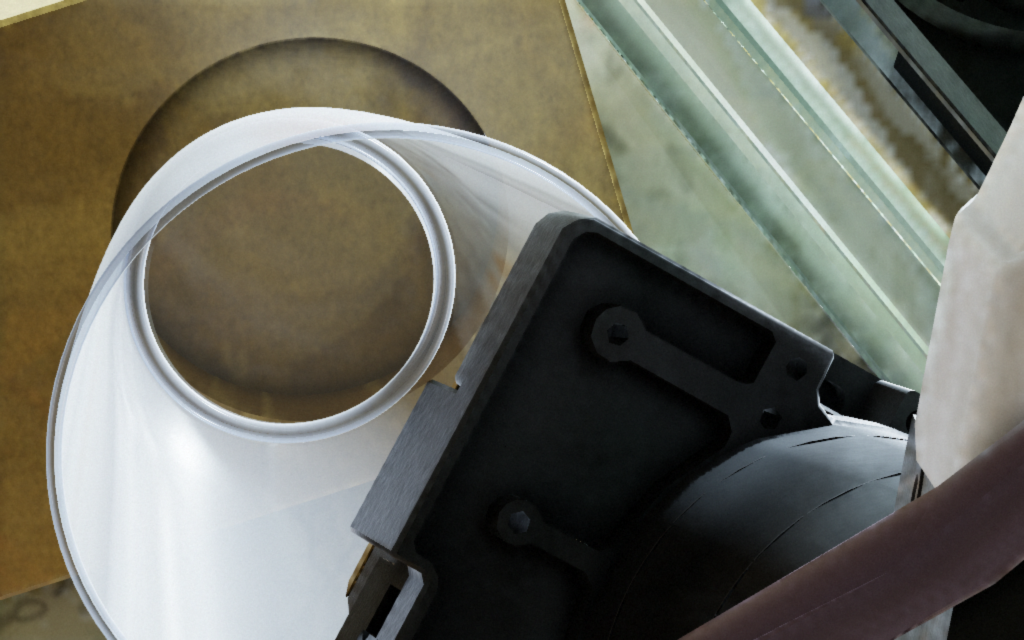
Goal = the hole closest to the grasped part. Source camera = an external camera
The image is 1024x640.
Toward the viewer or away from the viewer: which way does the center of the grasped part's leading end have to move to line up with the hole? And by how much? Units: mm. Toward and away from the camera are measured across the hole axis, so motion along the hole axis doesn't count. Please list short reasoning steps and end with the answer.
Leading end at [289, 279], hole at [311, 232]
Gap along the axis ≈ 3.1 mm
Pushed straight in, it lands at [287, 274]
Its miss has a component of 33.9 px away from the viewer
Scale that way ≈ 6.49 px/mm
Offset = 33.9 / 6.49 = 5.2 mm
=> 5.2 mm toward

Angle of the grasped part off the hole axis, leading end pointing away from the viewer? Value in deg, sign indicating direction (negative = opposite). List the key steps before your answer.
If it were straight, the grasped part would be seen about 17° from end-on
It's seen about 14° from end-on
Its back end leans 17 - 14 = 3° toward the viewer, so its leading end points away from the viewer
=> 3

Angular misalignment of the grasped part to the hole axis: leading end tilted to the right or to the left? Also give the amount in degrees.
3° left

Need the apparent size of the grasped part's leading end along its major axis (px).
337

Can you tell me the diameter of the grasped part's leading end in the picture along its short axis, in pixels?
324

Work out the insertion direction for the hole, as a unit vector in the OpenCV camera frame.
[-0.13, -0.29, 0.95]

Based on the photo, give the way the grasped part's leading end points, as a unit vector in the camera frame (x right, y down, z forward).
[-0.17, -0.23, 0.96]

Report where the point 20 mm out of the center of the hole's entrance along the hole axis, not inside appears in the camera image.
[322, 269]
